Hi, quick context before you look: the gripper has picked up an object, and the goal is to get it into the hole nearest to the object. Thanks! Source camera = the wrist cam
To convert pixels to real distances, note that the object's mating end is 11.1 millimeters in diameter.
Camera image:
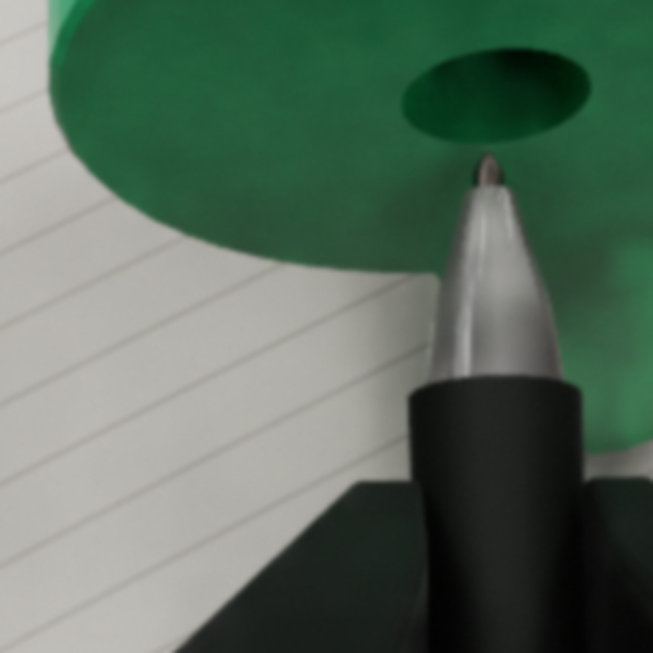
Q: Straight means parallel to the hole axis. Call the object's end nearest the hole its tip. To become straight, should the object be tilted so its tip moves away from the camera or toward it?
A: It should be tilted so its tip moves away from the camera.
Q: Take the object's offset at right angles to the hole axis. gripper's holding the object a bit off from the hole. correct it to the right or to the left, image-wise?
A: to the right
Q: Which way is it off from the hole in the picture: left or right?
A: Left
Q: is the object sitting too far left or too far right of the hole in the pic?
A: too far left
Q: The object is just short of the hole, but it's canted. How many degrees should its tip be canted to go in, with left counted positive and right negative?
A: +5°
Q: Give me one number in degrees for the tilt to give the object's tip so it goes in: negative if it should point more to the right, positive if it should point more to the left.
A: +5°
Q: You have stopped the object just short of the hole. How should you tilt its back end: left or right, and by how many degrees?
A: Right, 5°
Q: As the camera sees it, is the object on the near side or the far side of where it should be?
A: the far side
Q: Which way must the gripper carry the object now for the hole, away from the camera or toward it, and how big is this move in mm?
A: Toward the camera, 5 mm.
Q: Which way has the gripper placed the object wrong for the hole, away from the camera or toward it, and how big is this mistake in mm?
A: Away from the camera, 5 mm.
